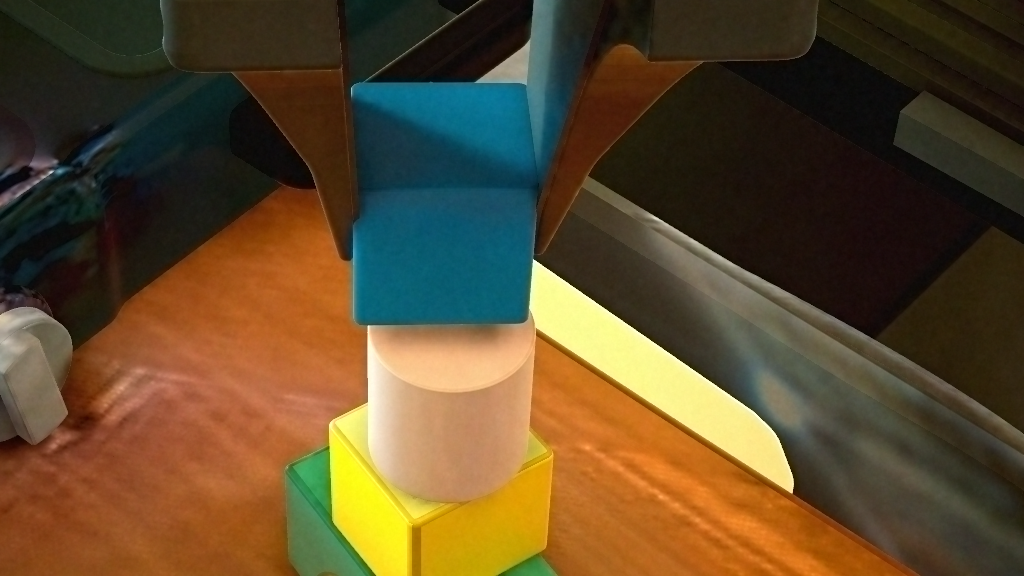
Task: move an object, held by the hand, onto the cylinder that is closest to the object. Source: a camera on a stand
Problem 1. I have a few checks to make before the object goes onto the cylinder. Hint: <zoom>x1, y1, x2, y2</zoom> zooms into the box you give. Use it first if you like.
<zoom>150, 116, 610, 576</zoom>
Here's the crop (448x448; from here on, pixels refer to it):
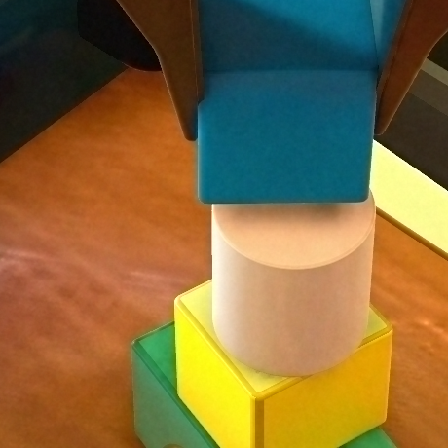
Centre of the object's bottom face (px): [280, 149]
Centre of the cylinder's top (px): [294, 206]
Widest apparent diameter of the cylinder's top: 164 px
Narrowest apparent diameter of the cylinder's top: 119 px
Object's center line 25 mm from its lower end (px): [283, 35]
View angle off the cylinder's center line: 43°
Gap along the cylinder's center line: 5.5 mm
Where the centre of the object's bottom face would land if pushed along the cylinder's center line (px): [280, 170]
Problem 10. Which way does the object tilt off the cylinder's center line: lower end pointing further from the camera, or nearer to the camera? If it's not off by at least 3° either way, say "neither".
Nearer
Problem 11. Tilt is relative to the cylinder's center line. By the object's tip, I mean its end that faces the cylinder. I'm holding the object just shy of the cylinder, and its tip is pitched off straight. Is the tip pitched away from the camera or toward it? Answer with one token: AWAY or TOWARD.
TOWARD
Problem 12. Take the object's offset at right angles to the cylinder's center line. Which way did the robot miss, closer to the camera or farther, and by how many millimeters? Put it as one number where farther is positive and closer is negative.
+8.4 mm
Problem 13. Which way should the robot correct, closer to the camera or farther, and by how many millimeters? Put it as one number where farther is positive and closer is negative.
-8.4 mm
